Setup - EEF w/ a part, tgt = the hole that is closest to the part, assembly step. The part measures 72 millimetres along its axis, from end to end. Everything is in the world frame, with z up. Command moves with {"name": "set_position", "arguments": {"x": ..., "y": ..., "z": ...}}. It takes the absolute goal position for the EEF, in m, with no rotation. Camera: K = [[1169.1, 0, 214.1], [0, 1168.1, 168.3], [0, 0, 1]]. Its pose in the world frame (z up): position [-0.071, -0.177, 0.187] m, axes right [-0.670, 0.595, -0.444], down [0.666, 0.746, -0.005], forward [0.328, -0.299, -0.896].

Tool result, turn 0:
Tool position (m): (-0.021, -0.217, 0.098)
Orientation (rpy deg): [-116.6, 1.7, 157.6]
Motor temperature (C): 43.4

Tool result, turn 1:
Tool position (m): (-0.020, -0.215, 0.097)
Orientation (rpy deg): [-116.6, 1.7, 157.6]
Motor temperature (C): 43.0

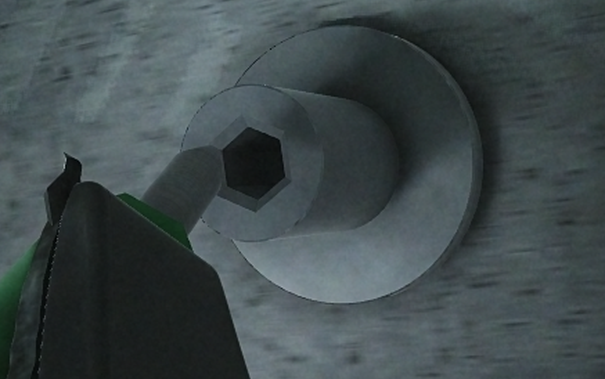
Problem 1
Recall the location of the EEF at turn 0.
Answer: (-0.021, -0.217, 0.098)

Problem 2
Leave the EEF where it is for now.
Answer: {"name": "set_position", "arguments": {"x": -0.020, "y": -0.215, "z": 0.097}}

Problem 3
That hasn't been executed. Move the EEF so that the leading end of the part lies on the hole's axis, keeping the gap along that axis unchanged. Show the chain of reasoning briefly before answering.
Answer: Now at (-0.020, -0.215, 0.097)
Move by (0.001, 0.000, 0.000)
x: -0.020 + 0.001 = -0.019
y: -0.215 + 0.000 = -0.215
z: 0.097 + 0.000 = 0.097
Final answer: {"name": "set_position", "arguments": {"x": -0.019, "y": -0.215, "z": 0.097}}
